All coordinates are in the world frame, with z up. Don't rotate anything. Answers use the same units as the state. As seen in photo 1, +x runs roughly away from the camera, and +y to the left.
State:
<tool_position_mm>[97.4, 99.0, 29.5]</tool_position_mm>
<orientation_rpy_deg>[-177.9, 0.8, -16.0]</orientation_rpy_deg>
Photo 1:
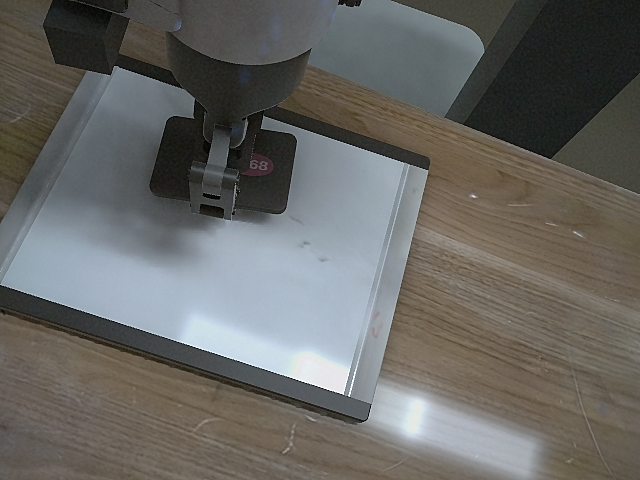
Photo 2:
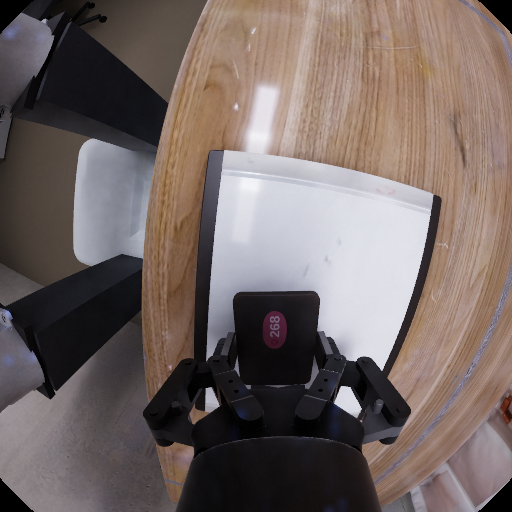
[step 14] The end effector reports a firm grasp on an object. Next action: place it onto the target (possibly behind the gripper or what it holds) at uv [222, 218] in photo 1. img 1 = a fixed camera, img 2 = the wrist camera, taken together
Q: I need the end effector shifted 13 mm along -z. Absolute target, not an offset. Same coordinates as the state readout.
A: [97.4, 99.0, 16.5]
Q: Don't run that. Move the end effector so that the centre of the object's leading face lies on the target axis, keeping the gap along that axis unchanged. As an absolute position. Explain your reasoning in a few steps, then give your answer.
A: Now at [97.4, 99.0, 29.5]
Move by [-33.6, 5.8, 0.0]
x: 97.4 - 33.6 = 63.8
y: 99.0 + 5.8 = 104.8
z: 29.5 + 0.0 = 29.5
So: [63.8, 104.8, 29.5]
